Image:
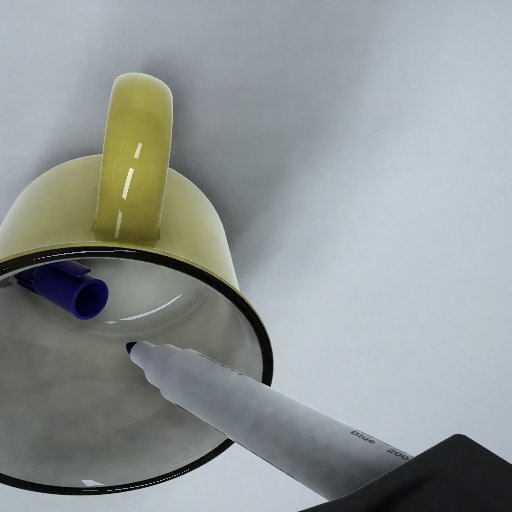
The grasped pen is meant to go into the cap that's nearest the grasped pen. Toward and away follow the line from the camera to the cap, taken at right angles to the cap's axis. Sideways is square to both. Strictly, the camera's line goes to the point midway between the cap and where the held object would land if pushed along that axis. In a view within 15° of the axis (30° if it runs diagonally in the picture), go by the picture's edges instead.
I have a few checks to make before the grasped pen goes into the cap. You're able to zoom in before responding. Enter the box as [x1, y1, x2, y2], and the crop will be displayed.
[40, 220, 240, 420]
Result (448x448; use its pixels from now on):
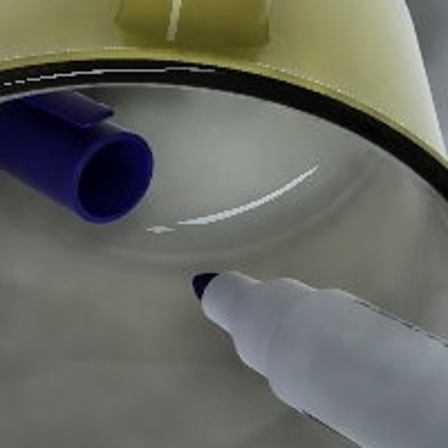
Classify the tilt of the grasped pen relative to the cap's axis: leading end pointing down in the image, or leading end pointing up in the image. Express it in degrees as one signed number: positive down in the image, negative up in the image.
1
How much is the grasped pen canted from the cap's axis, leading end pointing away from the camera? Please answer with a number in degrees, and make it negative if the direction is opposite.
13
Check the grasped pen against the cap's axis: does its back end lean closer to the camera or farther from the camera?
closer
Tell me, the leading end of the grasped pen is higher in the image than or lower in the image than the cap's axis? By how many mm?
lower, 7.2 mm
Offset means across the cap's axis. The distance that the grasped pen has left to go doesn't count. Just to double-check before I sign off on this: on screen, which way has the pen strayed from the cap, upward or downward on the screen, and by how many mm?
Downward, 7.2 mm
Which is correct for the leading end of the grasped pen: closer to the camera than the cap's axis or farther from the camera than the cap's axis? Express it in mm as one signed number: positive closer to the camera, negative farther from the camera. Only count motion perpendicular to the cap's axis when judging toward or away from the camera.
0.0
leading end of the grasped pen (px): (196, 280)
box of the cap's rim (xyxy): [77, 140, 148, 216]
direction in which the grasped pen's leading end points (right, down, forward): [-0.73, -0.16, 0.66]
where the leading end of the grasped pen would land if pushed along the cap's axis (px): (88, 217)
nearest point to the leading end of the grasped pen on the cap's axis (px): (223, 236)
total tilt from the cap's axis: 13°
